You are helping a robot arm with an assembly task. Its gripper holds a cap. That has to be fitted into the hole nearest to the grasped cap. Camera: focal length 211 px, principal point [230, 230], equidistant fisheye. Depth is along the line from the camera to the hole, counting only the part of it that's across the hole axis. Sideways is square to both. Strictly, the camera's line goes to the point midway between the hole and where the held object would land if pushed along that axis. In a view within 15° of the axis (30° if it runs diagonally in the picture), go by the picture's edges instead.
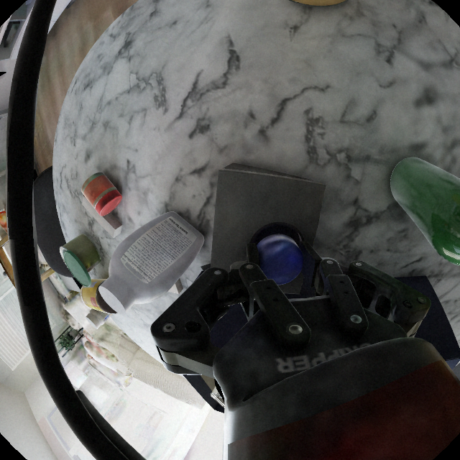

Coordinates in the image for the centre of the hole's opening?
[277, 249]
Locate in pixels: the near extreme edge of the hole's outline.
[268, 225]
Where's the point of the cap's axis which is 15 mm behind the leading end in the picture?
[279, 264]
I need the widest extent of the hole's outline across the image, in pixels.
53 px
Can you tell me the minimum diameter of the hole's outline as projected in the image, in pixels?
47 px
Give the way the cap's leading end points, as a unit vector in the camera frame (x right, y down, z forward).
[0.02, -0.37, 0.93]
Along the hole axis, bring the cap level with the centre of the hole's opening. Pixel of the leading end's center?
[275, 253]
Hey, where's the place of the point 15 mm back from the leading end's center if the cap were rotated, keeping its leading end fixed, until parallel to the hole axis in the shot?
[278, 263]
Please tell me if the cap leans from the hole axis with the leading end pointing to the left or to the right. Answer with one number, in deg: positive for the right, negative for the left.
-1
